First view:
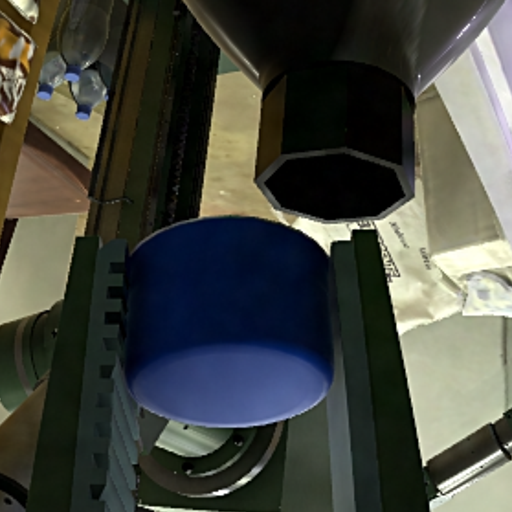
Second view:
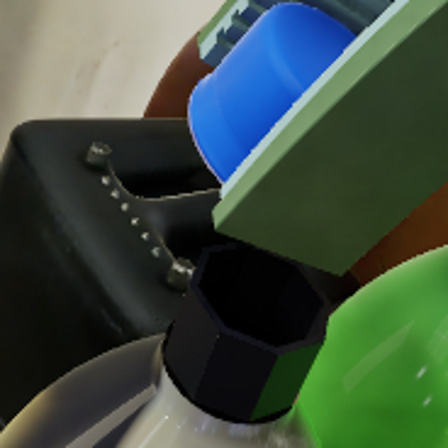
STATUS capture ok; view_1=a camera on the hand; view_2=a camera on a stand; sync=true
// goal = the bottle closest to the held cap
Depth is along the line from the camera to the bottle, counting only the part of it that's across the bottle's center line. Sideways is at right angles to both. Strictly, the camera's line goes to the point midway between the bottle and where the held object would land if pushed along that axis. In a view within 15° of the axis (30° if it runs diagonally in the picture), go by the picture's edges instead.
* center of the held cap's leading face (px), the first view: (227, 279)
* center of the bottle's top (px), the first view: (335, 189)
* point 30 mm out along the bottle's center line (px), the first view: (324, 378)
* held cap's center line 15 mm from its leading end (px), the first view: (228, 368)
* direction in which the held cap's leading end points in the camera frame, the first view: [0.01, -0.79, 0.62]
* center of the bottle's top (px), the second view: (262, 294)
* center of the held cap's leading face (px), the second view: (267, 150)
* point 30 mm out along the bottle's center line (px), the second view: (342, 136)
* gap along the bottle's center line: 15 mm
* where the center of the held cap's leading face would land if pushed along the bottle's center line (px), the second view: (232, 227)
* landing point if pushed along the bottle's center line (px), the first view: (237, 189)

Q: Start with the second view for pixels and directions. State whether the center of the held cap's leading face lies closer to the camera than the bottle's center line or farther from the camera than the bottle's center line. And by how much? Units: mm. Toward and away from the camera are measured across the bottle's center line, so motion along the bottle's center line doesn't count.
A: farther, 12 mm

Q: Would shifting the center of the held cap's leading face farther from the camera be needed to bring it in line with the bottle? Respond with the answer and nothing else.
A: no

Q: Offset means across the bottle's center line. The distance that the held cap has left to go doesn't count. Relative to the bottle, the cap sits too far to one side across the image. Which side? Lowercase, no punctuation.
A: left

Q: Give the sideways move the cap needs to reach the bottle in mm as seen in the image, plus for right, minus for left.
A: +9 mm

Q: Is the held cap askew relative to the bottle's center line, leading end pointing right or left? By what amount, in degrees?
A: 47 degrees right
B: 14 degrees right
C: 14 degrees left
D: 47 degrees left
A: C
